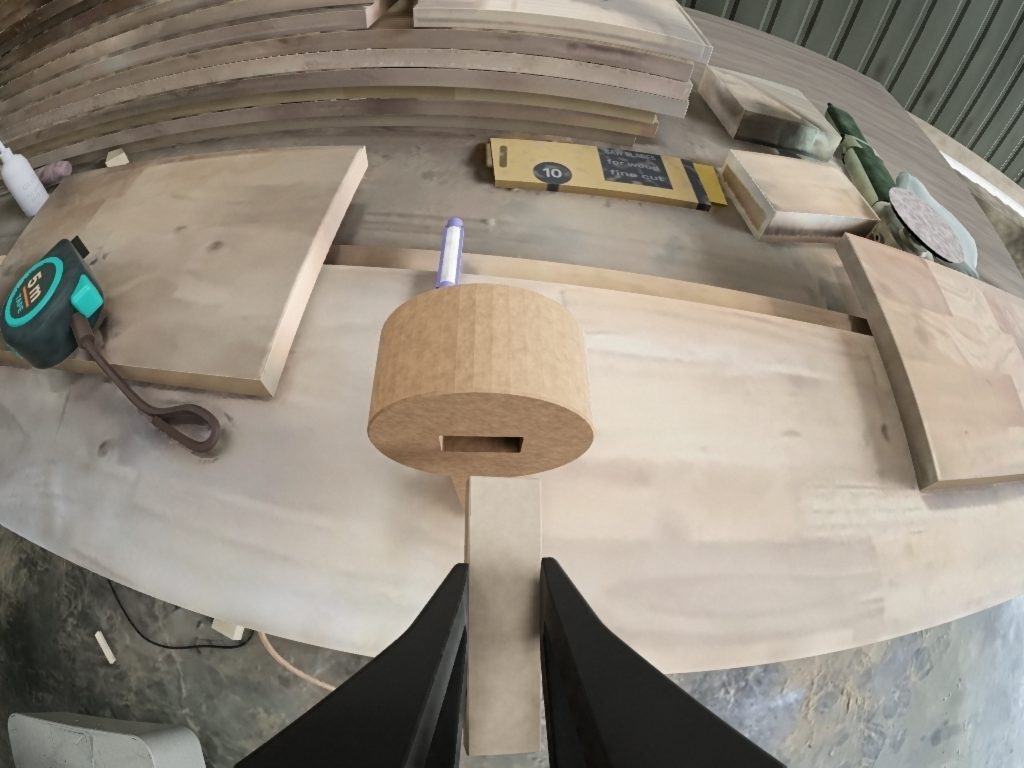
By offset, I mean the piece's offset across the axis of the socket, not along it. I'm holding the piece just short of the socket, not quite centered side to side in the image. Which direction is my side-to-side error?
Rightward.
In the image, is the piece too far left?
No
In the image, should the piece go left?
Yes
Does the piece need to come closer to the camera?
Yes.
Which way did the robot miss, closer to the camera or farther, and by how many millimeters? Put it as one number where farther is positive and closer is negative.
+2 mm
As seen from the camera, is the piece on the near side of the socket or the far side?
far
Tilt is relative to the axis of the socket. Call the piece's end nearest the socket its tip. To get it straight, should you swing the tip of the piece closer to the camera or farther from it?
farther
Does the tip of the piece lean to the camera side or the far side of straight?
It leans to the camera side, by 7°.
